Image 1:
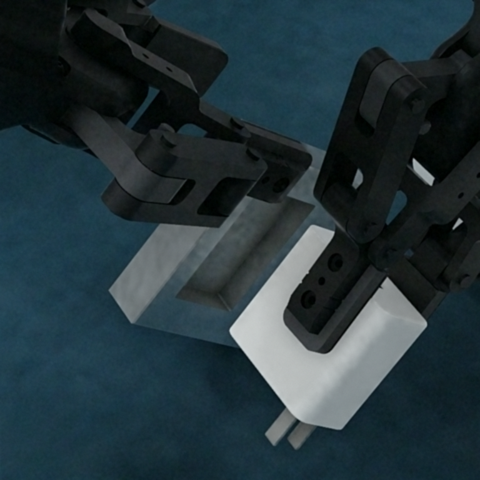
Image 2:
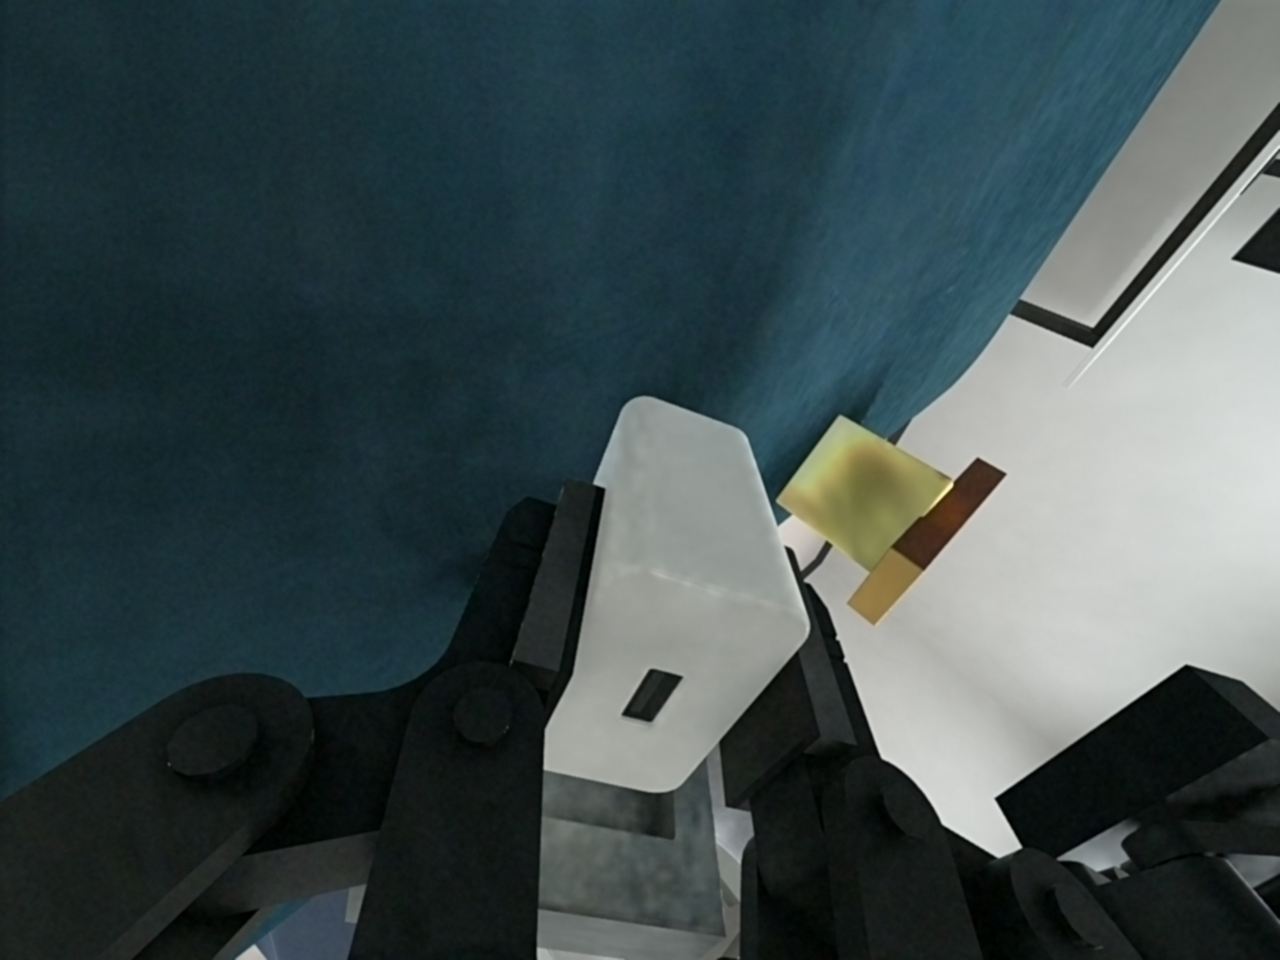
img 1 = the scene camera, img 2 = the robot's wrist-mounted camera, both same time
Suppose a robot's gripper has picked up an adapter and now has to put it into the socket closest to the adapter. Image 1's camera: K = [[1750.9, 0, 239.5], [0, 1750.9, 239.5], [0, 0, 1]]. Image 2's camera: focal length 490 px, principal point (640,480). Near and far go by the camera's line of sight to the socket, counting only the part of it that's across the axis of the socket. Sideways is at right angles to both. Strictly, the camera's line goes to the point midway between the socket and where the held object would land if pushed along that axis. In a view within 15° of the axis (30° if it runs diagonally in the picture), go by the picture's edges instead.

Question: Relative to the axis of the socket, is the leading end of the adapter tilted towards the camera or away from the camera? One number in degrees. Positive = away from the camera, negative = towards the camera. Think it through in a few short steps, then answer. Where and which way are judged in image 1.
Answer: Leading end at (289,282)
50 mm back along its center line: (365,374)
If it were straight, that would be at (363,377)
The difference has a component of 1.3 px towards the camera
At about 1.45 px/mm, that's 1.3 / 1.45 = 0.9 mm
Its back end leans asin(0.9 / 50) = 1° that way, so its leading end points away from the camera
=> 1

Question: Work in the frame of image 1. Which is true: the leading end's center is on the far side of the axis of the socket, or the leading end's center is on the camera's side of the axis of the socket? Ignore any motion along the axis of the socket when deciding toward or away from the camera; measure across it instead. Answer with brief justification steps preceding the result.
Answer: Image 1: leading end at (289,282), socket at (245,251)
Image 2: leading end at (607,659), socket at (608,702)
Let g be the gap along the axis, d the offset away from image 1's camera, and s the offset to the right in image 1
s ≈ 5.7 mm
In image 1 it looks 18.4 mm out along the axis: 0.82 g + 0.58 d = 18.4
In image 2 it looks -4.7 mm across the axis (right is positive): -1.0 d = -4.7
Solving: g = 19.1 mm, d = 4.7 mm
=> far side

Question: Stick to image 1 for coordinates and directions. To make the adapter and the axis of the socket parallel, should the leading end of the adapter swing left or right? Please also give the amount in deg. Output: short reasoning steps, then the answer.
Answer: Leading end at (289,282)
50 mm back along its center line: (365,374)
If it were straight, that would be at (363,377)
The difference has a component of 2.9 px right
At about 2.9 px/mm, that's 2.9 / 2.9 = 1.0 mm
Its back end leans asin(1.0 / 50) = 1° that way, so its leading end points left
=> 1° right
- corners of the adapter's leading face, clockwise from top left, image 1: (308,222), (351,236), (270,338), (226,327)
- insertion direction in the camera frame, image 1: [-0.50, -0.64, 0.58]
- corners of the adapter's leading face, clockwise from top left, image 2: (567,563), (660,590), (663,797), (524,767)
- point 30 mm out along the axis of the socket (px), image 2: (653,622)
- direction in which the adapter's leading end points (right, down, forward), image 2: [-0.35, 0.78, 0.52]
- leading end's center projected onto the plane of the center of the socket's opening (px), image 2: (581,710)
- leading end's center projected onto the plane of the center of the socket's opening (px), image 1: (262,247)
